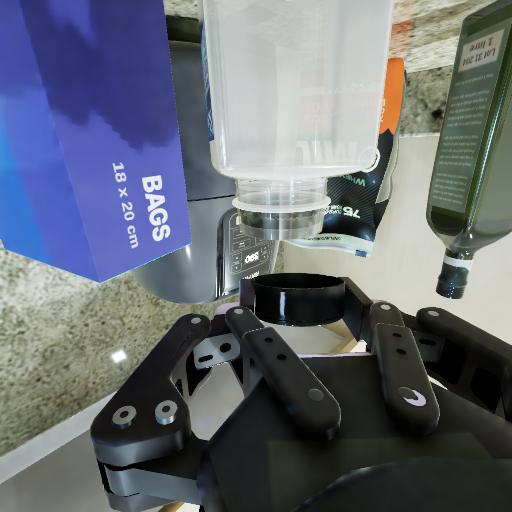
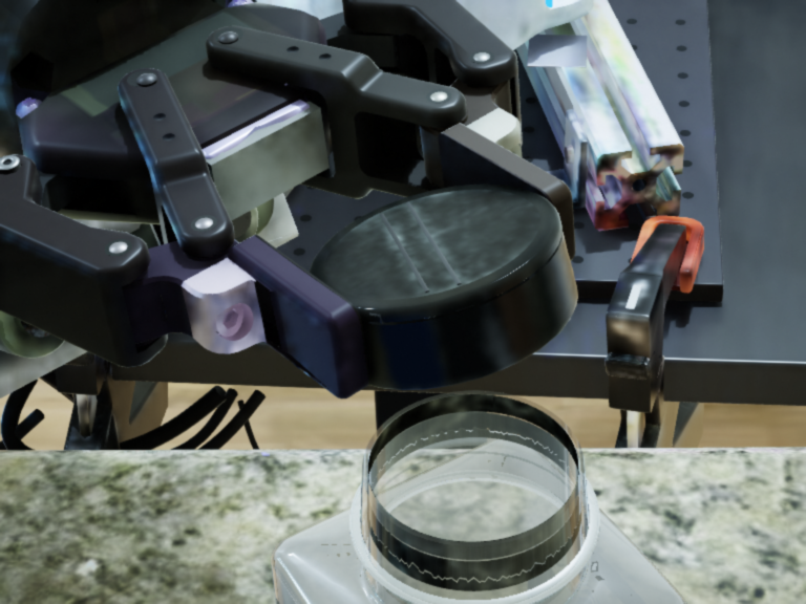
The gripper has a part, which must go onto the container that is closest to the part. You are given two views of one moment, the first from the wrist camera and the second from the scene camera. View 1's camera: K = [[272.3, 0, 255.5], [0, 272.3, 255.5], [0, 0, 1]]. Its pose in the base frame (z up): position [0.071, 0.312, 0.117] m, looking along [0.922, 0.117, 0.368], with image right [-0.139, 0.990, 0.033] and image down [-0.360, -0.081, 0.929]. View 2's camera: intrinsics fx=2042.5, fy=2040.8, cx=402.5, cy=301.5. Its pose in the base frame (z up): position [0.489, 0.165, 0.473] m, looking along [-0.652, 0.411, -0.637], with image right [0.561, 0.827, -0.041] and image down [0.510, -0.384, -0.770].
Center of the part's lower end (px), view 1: [296, 279]
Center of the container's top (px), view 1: [280, 227]
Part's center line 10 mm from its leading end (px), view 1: [296, 296]
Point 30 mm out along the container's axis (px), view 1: [280, 273]
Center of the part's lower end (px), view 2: [453, 321]
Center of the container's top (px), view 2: [472, 464]
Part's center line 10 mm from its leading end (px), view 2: [442, 281]
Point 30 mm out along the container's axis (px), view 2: [470, 361]
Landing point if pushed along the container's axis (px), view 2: [456, 416]
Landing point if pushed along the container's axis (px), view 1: [297, 234]
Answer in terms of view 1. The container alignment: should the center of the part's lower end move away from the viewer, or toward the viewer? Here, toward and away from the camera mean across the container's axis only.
Away
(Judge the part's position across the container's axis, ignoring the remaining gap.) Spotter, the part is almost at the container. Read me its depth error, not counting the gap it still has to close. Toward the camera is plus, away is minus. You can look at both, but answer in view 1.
+12.6 mm
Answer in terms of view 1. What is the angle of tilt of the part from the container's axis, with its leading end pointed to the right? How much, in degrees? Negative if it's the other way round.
-1
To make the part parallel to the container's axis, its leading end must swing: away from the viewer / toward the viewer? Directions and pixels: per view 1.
Toward
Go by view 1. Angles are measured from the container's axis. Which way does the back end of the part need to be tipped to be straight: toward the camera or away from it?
The back end needs to be tipped away from the camera.
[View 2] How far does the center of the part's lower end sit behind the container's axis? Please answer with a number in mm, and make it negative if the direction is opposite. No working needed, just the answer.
15.5
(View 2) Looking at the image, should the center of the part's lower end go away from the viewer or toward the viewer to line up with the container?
Toward
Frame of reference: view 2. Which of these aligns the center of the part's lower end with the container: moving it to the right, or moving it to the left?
Right
